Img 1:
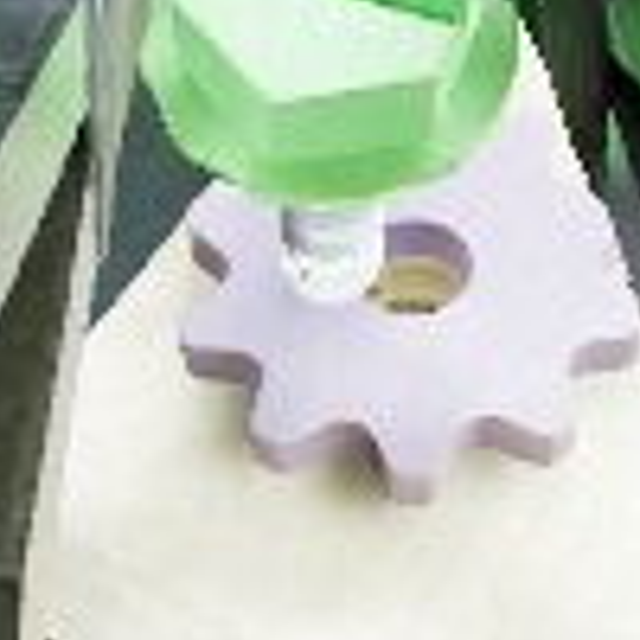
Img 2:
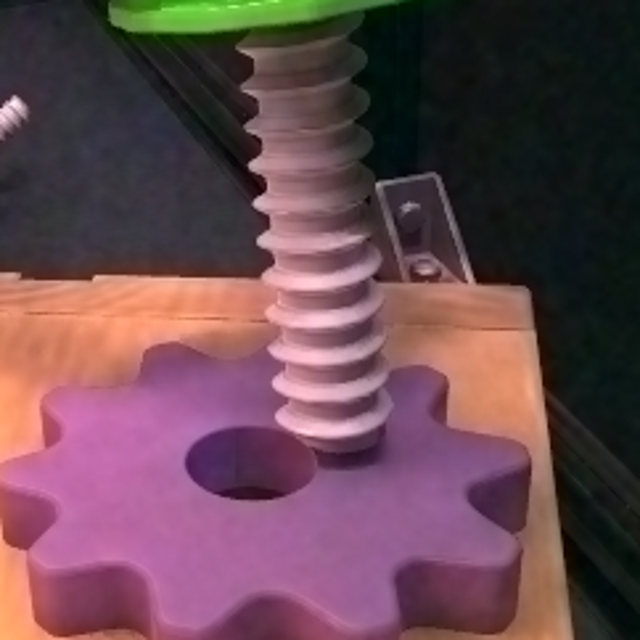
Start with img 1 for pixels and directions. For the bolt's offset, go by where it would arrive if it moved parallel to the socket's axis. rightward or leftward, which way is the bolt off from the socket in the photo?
leftward

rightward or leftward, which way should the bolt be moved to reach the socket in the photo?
rightward

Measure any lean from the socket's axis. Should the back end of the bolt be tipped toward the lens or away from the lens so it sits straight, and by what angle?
Away from the lens, 8°

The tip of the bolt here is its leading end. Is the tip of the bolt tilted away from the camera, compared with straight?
Yes
